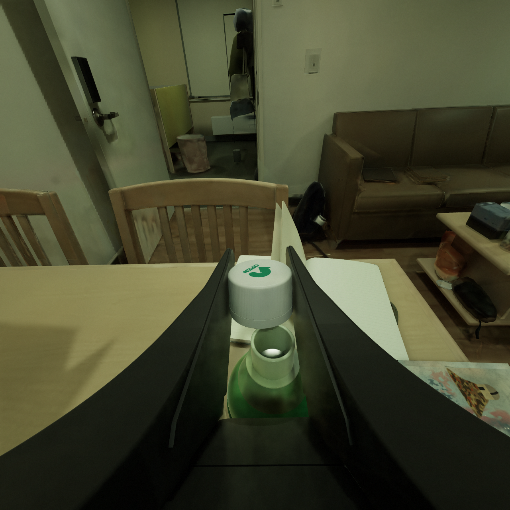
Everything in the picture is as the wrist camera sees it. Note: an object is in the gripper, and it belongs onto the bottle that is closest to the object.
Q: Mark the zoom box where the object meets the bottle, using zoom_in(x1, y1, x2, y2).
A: zoom_in(180, 230, 340, 390)
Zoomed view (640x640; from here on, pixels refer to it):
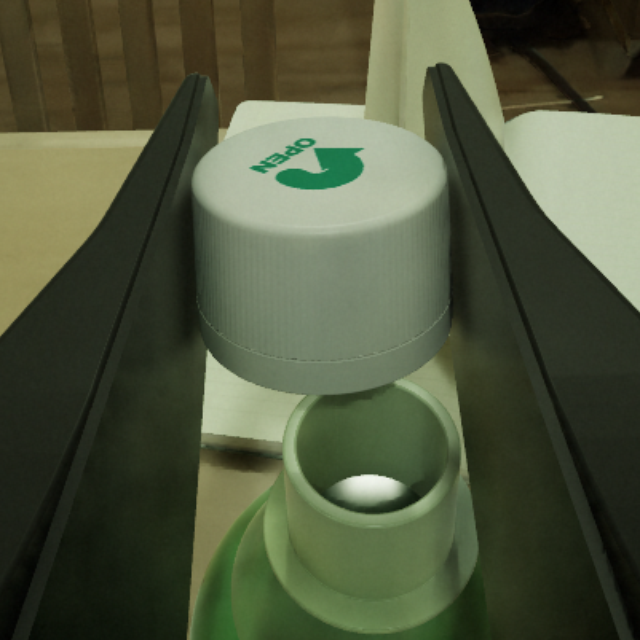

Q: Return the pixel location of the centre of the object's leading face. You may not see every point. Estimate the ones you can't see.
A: (325, 313)

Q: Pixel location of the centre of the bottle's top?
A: (371, 443)

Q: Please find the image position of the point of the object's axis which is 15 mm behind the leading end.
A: (320, 207)

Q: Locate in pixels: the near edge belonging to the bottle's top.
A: (374, 528)

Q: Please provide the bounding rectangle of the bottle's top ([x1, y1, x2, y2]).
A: [281, 370, 461, 528]

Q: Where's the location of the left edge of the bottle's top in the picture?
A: (281, 443)

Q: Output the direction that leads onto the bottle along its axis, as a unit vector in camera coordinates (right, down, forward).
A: [0.04, 0.80, 0.59]

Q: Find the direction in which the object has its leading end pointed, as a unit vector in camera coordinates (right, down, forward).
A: [0.05, 0.92, 0.39]

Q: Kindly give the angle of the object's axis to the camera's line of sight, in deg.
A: 55°

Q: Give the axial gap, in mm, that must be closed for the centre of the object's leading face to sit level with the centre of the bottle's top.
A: 28 mm

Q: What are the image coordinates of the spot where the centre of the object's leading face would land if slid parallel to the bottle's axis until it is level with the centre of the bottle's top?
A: (330, 449)

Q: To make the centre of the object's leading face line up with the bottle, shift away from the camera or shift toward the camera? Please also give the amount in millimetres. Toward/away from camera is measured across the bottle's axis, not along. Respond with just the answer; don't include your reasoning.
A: Away, 1 mm

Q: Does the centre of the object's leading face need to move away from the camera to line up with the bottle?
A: Yes

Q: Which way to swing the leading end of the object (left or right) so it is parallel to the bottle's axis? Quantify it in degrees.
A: Left, 1°

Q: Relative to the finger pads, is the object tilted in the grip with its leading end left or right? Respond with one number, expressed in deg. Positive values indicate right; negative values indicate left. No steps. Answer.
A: 0

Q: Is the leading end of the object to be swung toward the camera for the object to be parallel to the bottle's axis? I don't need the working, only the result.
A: No

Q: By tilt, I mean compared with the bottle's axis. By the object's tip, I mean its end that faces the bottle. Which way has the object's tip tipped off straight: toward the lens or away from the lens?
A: Toward the lens, by 14°.

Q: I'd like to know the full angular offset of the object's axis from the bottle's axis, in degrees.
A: 14°
